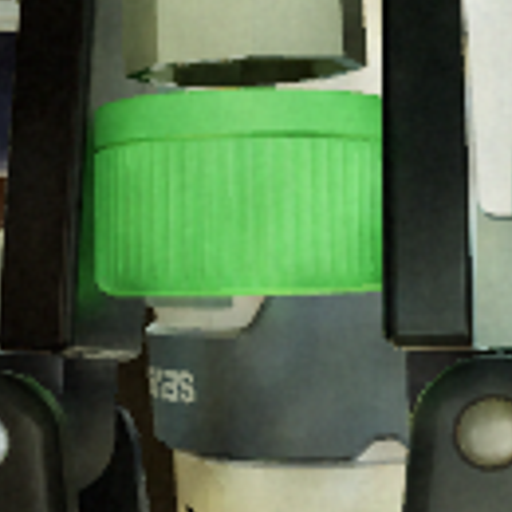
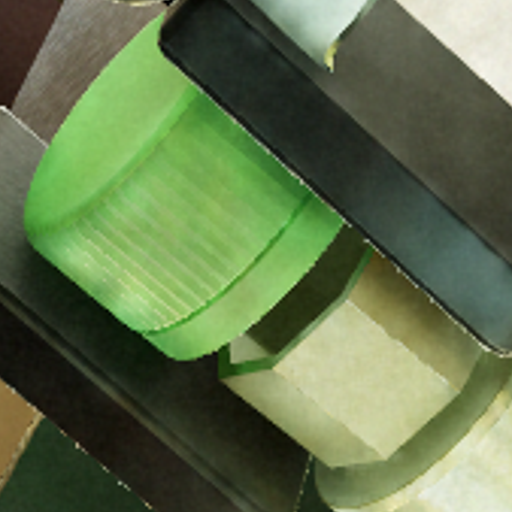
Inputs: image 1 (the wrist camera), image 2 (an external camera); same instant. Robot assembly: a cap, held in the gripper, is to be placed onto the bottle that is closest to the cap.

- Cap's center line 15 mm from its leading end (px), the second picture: (132, 111)
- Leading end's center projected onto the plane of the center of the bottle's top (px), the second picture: (307, 255)
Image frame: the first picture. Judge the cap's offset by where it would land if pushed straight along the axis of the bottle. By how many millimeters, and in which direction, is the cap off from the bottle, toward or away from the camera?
2.0 mm toward the camera
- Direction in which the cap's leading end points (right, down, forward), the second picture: [0.76, 0.60, 0.23]
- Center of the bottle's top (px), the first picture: (247, 73)
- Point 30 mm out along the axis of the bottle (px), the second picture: (19, 41)
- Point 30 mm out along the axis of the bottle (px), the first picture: (265, 414)
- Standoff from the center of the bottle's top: 3.6 mm
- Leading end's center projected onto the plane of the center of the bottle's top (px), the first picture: (246, 70)
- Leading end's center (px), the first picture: (249, 111)
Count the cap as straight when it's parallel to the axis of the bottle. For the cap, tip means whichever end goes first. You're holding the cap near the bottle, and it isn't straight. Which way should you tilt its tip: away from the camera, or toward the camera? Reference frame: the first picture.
toward
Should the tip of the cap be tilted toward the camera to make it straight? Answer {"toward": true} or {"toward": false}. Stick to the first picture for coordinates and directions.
{"toward": true}
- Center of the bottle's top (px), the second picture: (303, 272)
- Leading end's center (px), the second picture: (274, 228)
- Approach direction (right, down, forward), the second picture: [0.76, 0.59, 0.27]
